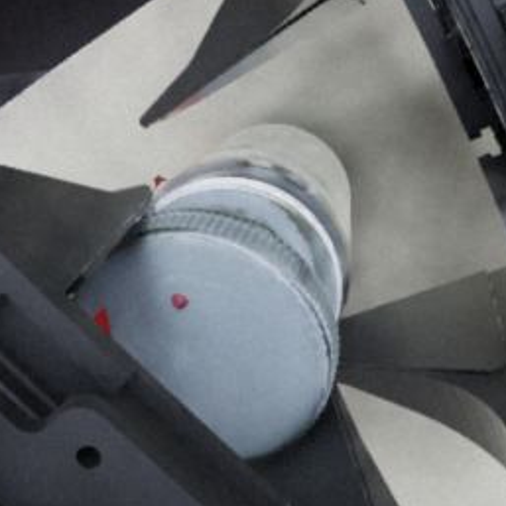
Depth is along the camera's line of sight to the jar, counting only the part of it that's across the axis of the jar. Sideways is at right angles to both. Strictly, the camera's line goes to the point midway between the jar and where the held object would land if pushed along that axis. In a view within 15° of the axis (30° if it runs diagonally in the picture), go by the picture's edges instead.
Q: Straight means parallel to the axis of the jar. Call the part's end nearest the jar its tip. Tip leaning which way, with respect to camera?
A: Toward the camera.
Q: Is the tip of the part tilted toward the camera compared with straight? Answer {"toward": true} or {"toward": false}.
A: {"toward": true}
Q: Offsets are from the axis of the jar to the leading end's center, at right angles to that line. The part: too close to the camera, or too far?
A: Too far
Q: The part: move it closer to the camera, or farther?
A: Closer
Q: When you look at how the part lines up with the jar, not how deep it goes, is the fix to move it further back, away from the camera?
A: No
